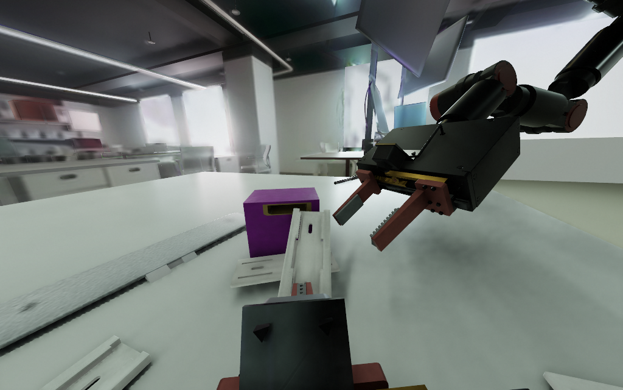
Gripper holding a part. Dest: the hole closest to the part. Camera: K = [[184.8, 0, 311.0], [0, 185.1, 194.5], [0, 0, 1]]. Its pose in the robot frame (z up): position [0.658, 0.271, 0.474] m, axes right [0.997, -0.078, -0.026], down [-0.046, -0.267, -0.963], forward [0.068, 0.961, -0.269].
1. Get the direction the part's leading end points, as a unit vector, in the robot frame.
[0.14, 0.88, 0.45]

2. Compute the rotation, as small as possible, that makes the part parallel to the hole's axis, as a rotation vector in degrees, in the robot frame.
[-27, 0, 8]
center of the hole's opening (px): (287, 209)

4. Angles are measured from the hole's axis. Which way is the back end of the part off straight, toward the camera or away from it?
Away from the camera, by 27°.

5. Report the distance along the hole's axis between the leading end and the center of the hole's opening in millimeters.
Can't tell exactly from this far: probably 0 to 15 mm. A closer look would settle it.
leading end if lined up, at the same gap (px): (287, 210)
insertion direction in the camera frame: [-0.08, -0.27, 0.96]

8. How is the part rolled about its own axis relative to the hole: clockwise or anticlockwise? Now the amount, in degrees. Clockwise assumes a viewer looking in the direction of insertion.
clockwise, 1 degree

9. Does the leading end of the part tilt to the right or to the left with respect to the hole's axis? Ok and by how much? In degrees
right, 8 degrees

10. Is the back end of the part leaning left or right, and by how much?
Left, 8°

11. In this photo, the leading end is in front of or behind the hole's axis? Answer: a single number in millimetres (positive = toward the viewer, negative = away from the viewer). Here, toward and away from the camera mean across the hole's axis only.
-1.8

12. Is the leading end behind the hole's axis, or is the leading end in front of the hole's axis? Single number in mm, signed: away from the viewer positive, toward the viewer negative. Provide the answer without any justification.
1.8
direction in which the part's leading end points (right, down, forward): [0.06, -0.68, 0.73]

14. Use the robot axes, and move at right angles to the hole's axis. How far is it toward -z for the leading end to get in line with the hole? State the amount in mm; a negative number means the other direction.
-1.7

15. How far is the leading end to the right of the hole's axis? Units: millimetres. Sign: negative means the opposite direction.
27.2

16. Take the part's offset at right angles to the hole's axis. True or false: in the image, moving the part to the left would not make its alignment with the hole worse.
True
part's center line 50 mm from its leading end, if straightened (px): (316, 230)
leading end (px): (311, 210)
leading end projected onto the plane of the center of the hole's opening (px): (311, 209)
